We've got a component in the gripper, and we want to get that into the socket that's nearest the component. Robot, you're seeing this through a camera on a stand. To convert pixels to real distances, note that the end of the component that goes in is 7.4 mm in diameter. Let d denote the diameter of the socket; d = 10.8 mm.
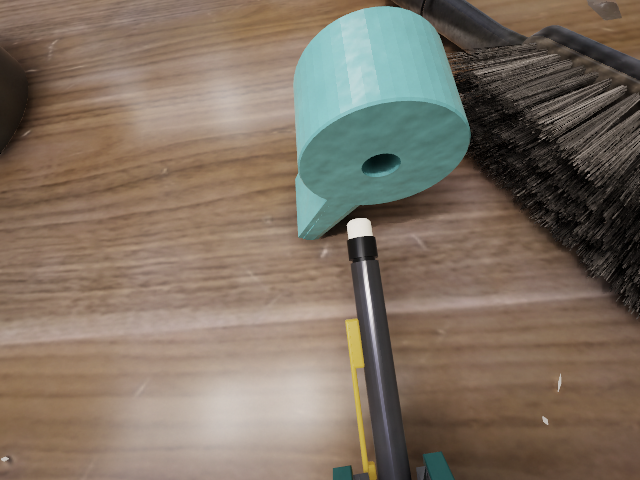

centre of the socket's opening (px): [380, 165]
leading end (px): [358, 220]
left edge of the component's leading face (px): [346, 222]
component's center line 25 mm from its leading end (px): [372, 319]
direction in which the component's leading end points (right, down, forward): [-0.11, -0.97, 0.21]
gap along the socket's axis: 16 mm
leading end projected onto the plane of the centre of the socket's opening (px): [351, 169]

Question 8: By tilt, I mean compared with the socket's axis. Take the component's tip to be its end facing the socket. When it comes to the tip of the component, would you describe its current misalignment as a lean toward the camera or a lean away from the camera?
Toward

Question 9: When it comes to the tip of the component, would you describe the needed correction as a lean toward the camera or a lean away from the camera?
Away
